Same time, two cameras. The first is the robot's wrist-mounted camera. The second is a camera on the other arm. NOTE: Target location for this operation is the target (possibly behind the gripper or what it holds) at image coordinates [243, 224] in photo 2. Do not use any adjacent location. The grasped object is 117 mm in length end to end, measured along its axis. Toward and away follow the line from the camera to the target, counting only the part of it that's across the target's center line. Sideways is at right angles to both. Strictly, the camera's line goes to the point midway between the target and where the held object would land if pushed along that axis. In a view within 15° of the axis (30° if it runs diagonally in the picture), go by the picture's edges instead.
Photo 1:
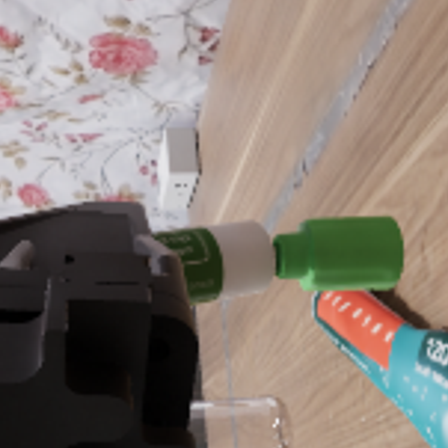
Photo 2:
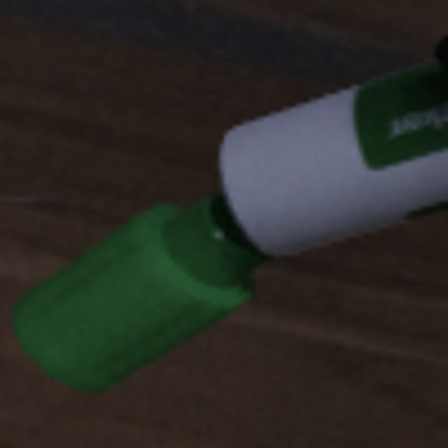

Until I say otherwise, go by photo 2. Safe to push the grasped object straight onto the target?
Not yet. Tilt the grasped object's rear end 20 degrees up in the image and 7 degrees toward the camera, pivoting on its leading end. Move the grasped object 2.4 mm down in the image and 1.4 mm away from the camera. Then slide it straight on.
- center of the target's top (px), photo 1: (276, 256)
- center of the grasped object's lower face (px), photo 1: (255, 256)
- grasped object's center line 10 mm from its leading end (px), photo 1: (219, 262)
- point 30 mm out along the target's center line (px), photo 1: (146, 261)
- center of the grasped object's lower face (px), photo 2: (254, 193)
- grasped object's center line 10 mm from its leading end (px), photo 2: (351, 163)
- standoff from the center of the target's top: 4.3 mm
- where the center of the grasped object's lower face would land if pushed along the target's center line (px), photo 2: (223, 213)
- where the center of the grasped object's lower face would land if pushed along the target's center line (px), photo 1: (273, 255)

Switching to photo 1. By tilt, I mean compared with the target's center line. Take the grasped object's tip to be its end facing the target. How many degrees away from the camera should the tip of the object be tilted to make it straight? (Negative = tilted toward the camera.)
-20°

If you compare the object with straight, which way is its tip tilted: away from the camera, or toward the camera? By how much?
Away from the camera, 20 degrees

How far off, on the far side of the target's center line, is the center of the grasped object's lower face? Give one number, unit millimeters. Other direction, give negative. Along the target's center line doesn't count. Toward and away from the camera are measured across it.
2.8

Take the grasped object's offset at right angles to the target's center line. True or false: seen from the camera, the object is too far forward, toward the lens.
False
